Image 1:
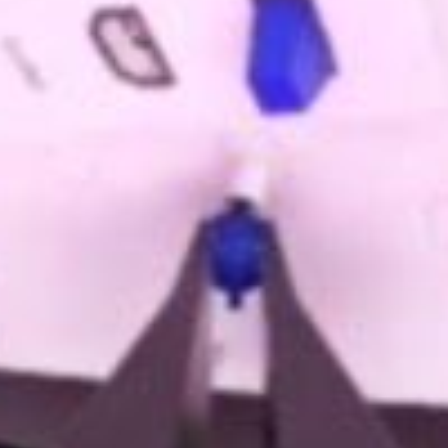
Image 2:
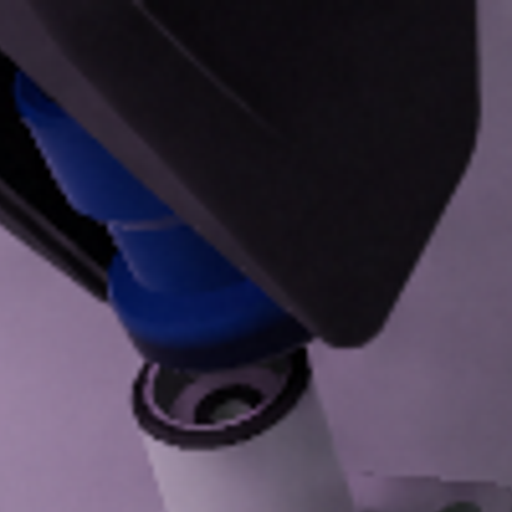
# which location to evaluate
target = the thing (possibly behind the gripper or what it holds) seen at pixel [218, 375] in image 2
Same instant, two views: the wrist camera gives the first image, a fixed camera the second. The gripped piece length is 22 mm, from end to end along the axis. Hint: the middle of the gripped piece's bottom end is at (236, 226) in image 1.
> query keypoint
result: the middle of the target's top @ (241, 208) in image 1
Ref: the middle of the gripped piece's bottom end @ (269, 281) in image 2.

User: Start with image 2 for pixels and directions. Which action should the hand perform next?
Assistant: Tilt the gripped piece's rear end 9° to the right and 10° nearer to the camera, pivoting on its leading end. Move the gripped piece 3.5 mm to the left and 2.2 mm nearer to the camera. Then guide it straight on.
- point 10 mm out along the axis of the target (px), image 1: (230, 243)
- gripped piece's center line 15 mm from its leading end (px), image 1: (235, 281)
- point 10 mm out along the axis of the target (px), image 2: (166, 216)
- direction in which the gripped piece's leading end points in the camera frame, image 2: [0.44, 0.70, 0.57]
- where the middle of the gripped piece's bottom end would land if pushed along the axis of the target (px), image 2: (281, 321)
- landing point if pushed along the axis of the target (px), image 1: (239, 218)

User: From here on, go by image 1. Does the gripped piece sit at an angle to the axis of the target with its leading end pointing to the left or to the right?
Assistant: left

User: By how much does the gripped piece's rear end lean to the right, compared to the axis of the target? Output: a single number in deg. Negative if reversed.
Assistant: +12

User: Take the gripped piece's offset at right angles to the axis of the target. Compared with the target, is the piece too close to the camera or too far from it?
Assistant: Too far

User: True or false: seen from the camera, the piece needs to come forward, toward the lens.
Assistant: True
